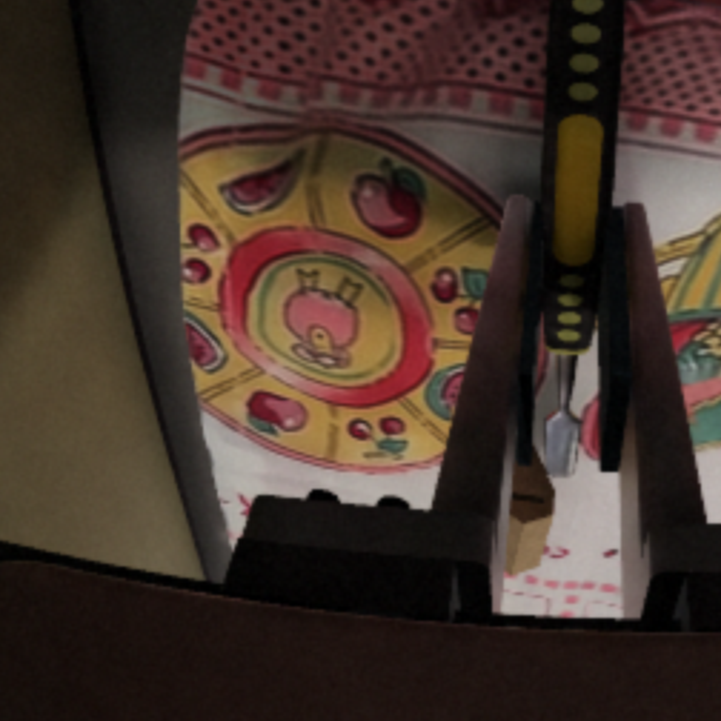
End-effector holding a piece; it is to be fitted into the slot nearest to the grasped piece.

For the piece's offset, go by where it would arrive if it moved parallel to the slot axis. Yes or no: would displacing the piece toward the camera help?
Yes
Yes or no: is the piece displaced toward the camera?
No
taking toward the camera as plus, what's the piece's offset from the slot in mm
-8.3 mm
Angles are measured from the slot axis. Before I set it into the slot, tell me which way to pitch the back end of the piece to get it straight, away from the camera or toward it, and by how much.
Away from the camera by 6°
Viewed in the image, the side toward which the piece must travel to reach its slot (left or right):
Left
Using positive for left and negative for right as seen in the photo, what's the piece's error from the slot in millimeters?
-6.4 mm
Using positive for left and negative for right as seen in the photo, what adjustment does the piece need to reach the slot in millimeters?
+6.4 mm
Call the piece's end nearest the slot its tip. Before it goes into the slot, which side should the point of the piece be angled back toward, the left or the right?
It should be angled back toward the left.
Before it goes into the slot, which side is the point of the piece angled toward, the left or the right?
It's angled toward the right.
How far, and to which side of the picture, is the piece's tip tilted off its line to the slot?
7° to the right
